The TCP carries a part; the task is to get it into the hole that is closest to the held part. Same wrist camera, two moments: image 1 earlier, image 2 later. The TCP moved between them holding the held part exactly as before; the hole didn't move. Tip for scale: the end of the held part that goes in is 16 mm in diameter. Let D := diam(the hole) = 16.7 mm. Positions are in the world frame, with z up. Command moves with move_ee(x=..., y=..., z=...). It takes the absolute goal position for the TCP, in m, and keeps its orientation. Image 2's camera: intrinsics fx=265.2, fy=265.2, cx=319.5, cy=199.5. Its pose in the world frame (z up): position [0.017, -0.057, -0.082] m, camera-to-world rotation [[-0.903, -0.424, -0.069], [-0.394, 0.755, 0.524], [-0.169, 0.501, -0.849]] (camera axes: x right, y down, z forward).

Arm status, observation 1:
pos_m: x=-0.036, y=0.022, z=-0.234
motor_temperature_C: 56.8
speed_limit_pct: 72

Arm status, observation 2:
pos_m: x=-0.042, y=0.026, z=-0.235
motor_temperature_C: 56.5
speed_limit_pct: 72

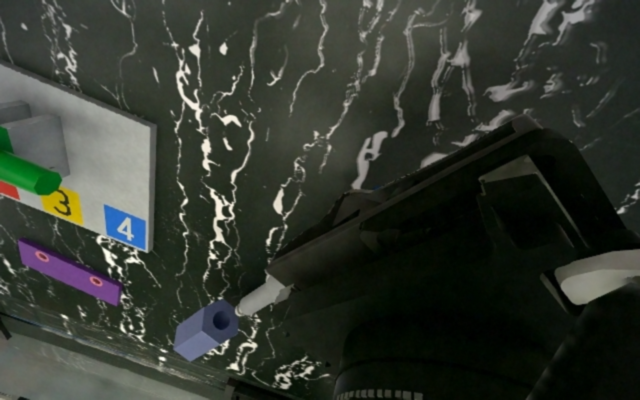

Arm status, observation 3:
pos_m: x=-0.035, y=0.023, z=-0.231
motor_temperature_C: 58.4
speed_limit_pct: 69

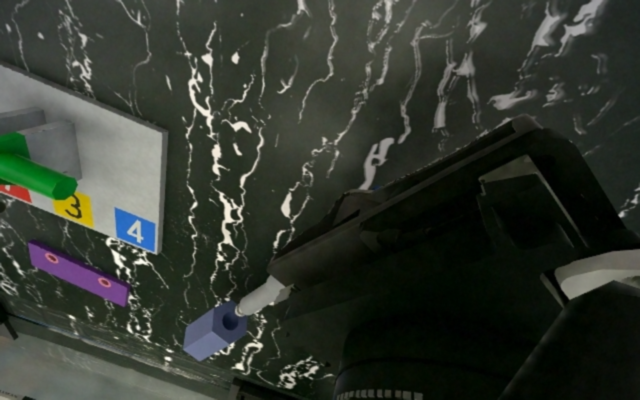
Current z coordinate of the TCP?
-0.231

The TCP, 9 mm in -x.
move_ee(x=-0.044, y=0.023, z=-0.231)

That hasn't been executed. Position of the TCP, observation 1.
x=-0.036, y=0.022, z=-0.234

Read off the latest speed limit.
69%
